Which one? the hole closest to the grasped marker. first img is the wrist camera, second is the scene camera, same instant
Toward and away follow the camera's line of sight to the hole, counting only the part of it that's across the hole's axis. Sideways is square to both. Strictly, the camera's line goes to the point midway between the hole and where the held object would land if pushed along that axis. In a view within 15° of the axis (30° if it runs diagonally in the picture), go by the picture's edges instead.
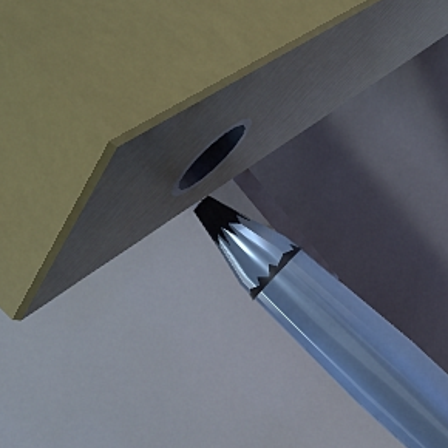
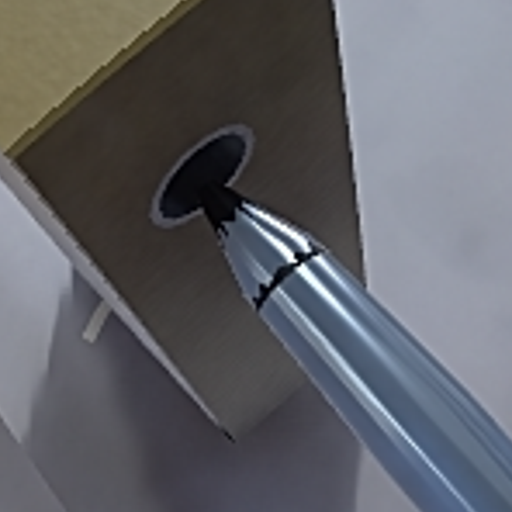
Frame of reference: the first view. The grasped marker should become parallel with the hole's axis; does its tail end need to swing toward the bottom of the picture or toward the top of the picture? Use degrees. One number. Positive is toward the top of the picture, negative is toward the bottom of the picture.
-2
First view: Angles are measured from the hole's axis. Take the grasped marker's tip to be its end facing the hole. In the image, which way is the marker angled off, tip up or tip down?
Tip down
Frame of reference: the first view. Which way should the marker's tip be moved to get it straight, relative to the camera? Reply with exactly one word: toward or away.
away
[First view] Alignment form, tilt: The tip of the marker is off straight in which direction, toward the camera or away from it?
The tip is off straight by 4° toward the camera.
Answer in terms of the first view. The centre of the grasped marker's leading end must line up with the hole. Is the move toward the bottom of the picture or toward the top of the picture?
up
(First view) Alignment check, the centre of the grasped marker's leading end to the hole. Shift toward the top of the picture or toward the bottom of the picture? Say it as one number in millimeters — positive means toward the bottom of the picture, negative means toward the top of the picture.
-4.1
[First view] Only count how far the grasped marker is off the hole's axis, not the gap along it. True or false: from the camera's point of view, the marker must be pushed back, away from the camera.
True
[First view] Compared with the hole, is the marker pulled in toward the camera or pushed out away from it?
Pulled in
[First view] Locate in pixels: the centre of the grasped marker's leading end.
(201, 203)
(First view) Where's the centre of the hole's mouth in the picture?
(212, 157)
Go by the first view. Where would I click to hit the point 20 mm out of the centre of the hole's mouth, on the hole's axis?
(350, 295)
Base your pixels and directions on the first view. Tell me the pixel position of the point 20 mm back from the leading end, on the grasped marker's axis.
(347, 337)
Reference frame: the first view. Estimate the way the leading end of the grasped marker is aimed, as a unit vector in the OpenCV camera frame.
[-0.72, -0.68, -0.12]
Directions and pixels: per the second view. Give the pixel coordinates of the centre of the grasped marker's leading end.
(206, 188)
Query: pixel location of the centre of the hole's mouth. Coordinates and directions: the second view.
(203, 176)
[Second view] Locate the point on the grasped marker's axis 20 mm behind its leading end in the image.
(379, 378)
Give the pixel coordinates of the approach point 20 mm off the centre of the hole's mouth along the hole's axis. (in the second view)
(370, 346)
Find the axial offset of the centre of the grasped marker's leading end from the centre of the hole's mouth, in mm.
3.0
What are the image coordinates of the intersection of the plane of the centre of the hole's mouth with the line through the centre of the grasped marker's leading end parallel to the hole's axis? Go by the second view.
(182, 164)
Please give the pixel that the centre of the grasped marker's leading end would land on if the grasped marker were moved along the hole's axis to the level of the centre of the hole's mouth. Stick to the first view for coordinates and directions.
(180, 182)
